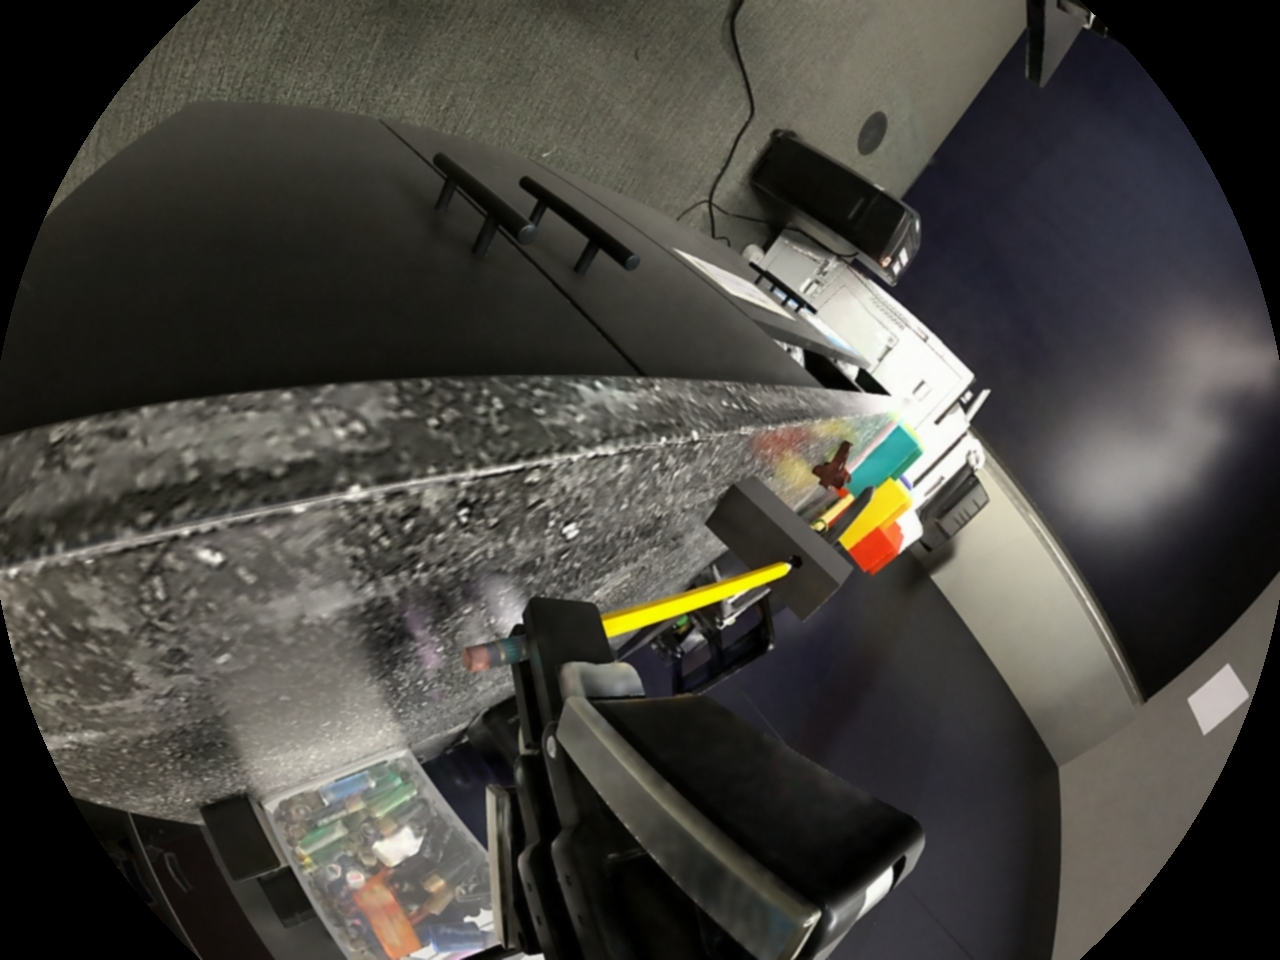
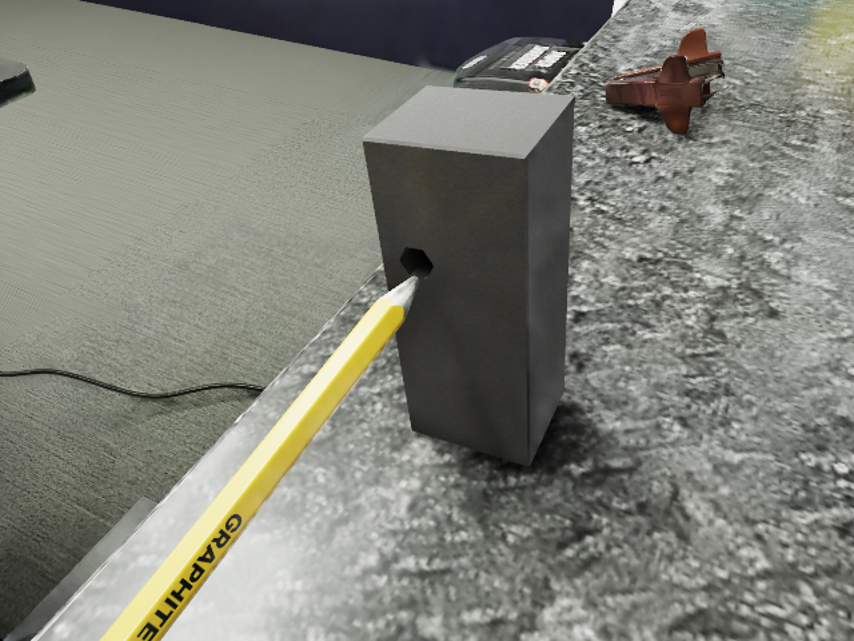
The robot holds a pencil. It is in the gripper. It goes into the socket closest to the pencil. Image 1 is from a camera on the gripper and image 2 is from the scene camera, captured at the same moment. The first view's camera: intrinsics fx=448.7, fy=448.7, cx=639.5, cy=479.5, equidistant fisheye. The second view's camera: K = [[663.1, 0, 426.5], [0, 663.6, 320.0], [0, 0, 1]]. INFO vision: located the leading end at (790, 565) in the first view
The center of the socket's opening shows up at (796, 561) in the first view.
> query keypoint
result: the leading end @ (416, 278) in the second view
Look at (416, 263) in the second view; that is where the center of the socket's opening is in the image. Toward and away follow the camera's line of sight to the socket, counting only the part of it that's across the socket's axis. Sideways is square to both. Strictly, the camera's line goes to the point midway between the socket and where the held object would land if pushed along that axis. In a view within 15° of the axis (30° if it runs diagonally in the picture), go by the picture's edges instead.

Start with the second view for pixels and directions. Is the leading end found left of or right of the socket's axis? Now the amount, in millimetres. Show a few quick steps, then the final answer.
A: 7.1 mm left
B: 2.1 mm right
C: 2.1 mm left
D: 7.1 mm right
Leading end at (416, 278), socket at (416, 263)
Gap along the axis ≈ 4.2 mm
Pushed straight in, it lands at (425, 267)
Its miss has a component of 9.7 px right
Scale that way ≈ 4.53 px/mm
Offset = 9.7 / 4.53 = 2.1 mm
=> B
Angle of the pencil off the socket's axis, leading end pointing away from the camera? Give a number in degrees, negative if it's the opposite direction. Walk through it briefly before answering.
If it were straight, the pencil would be seen about 45° from end-on
It's seen about 55° from end-on
Its tail end leans 55 - 45 = 10° away from the camera, so its leading end points towards the camera
=> -10
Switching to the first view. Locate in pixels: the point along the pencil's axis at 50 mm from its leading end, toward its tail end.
(746, 581)
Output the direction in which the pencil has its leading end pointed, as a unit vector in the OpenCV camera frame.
[0.69, 0.01, 0.73]
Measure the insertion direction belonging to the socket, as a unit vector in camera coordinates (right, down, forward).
[0.64, -0.16, 0.75]
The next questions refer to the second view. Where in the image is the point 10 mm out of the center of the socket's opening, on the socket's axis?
(394, 288)
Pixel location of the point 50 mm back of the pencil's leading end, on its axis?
(272, 461)
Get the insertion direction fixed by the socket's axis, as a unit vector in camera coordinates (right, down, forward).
[0.44, -0.59, 0.67]
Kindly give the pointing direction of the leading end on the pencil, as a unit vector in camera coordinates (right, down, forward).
[0.50, -0.68, 0.53]
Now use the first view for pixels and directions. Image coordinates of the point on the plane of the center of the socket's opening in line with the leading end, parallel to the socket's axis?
(792, 563)
